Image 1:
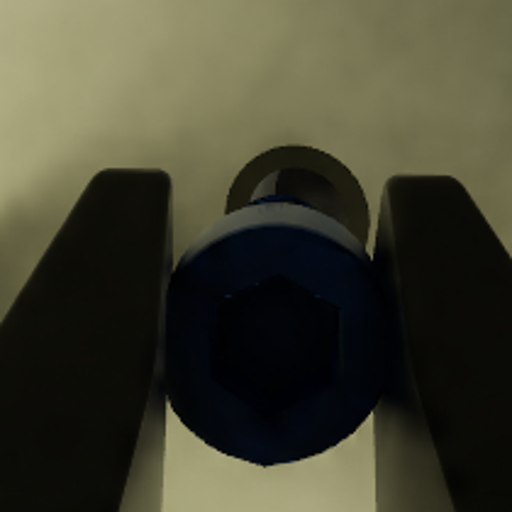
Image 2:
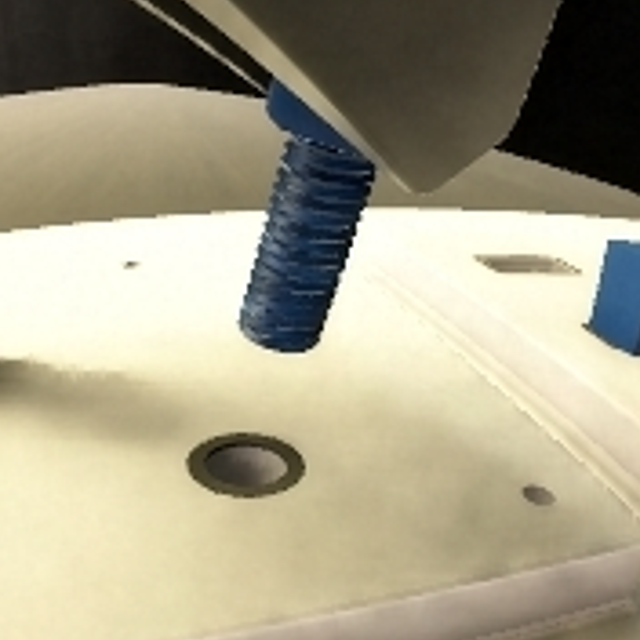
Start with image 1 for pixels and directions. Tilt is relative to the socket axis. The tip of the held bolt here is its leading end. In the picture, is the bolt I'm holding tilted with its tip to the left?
Yes
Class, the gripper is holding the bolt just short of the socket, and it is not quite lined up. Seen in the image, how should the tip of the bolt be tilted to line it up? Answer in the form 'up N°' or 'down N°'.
up 4.0°
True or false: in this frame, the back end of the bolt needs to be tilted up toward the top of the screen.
False
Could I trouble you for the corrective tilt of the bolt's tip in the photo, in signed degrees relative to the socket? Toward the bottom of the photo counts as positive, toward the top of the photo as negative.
-4.0°
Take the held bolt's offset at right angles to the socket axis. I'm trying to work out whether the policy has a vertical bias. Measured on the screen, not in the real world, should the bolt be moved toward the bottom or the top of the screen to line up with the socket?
Bottom
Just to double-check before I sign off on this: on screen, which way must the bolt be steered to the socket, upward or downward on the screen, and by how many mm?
Downward, 1.5 mm
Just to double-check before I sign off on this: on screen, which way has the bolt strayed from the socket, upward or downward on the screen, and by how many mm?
Upward, 1.5 mm
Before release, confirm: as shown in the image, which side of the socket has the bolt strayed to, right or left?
Right
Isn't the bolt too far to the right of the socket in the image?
Yes
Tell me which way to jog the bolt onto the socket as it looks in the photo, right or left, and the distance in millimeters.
Left, 2.4 millimeters
